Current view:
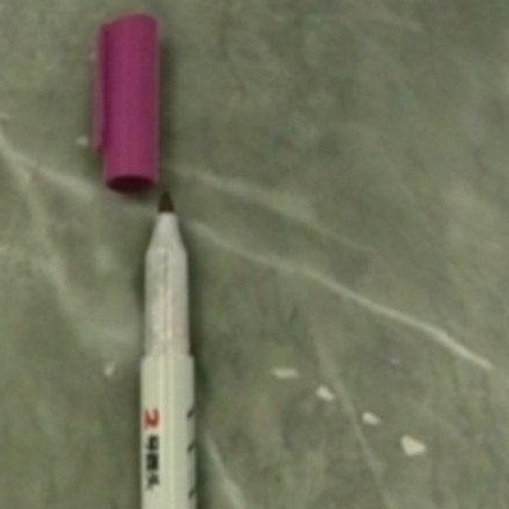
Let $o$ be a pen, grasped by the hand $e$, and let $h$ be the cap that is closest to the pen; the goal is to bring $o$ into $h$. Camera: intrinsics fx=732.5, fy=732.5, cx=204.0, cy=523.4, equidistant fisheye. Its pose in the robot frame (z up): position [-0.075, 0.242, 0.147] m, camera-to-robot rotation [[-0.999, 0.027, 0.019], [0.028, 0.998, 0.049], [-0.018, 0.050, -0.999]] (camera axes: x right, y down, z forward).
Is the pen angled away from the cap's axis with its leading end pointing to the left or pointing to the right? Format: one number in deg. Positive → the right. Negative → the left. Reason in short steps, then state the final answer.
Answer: Leading end at (166, 191)
50 mm back along its center line: (167, 434)
If it were straight, that would be at (171, 434)
The difference has a component of 3.2 px to the left
At about 5.18 px/mm, that's 3.2 / 5.18 = 0.6 mm
Its back end leans asin(0.6 / 50) = 1° that way, so its leading end points to the right
Answer: 1

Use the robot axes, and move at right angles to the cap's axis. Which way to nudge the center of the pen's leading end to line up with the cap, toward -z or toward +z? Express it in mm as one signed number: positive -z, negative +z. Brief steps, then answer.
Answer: Move to the right ≈ -7.2 mm, along [-1.00, 0.00, -0.09]
Move further from the camera ≈ 0.3 mm, along [0.09, 0.00, -1.00]
z: -7.2 × -0.09 + 0.3 × -1.0 = 0.3 mm
Answer: -0.3

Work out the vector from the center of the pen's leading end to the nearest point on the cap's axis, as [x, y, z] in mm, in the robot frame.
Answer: [7.2, 0.0, 0.3]

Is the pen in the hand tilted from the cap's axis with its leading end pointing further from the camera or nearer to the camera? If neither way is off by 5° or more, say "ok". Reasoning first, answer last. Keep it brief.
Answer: If it were straight, the pen would be seen about 67° from end-on
It's seen about 67° from end-on
Its back end leans 67 - 67 = 0°
Answer: ok

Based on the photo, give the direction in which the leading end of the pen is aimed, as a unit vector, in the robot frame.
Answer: [-0.01, -1.00, 0.01]

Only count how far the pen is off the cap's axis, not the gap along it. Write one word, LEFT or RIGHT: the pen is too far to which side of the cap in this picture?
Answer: RIGHT

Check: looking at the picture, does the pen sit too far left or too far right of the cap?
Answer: Too far right

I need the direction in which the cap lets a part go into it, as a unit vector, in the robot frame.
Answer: [0.00, -1.00, 0.00]

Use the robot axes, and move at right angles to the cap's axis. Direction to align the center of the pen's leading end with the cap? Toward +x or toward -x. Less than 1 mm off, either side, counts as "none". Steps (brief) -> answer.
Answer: Move to the right ≈ -7.2 mm, along [-1.00, 0.00, -0.09]
Move further from the camera ≈ 0.3 mm, along [0.09, 0.00, -1.00]
x: -7.2 × -1.0 + 0.3 × 0.09 = 7.2 mm
Answer: +x
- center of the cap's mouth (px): (130, 184)
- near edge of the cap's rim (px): (130, 175)
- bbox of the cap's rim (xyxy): [107, 175, 153, 193]
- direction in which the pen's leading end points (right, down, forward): [-0.01, -1.00, -0.06]
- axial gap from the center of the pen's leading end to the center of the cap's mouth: 1.9 mm
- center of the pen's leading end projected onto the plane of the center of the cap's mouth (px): (165, 183)
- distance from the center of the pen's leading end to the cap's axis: 7.2 mm
